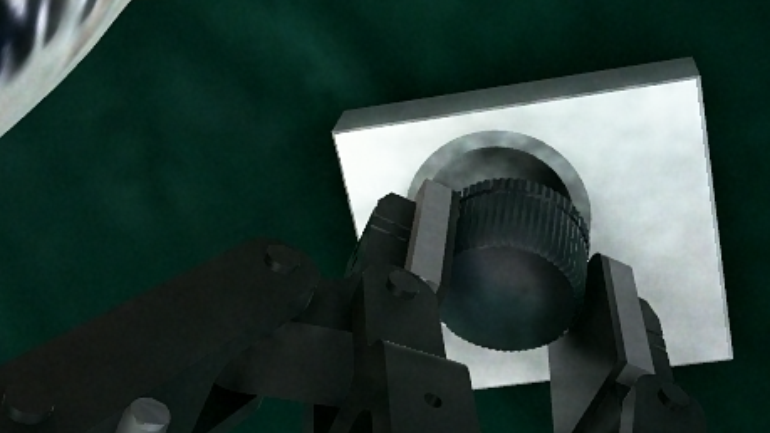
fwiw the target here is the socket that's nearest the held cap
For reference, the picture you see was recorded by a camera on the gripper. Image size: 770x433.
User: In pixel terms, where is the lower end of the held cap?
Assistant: [512, 239]

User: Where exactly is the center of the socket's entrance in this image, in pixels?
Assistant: [497, 218]

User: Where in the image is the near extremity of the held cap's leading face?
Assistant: [519, 178]

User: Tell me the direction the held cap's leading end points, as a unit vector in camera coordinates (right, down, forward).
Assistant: [0.13, -0.60, 0.79]

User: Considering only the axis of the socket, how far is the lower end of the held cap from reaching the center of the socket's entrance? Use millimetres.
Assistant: 9.7 mm

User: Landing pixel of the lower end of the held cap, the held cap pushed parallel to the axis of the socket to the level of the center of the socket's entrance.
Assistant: [514, 218]

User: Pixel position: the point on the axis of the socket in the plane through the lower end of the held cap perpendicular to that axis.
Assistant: [494, 238]

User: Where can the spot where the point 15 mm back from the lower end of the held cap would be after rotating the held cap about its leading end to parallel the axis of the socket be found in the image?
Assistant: [508, 273]

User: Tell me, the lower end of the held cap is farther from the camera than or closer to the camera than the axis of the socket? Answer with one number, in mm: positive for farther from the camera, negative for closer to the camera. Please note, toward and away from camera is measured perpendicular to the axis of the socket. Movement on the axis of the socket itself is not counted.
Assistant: -0.3

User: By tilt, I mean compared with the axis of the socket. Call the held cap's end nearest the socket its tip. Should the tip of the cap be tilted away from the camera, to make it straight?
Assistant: Yes

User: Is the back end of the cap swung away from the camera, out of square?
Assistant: Yes

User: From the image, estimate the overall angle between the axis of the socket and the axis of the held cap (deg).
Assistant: 16°
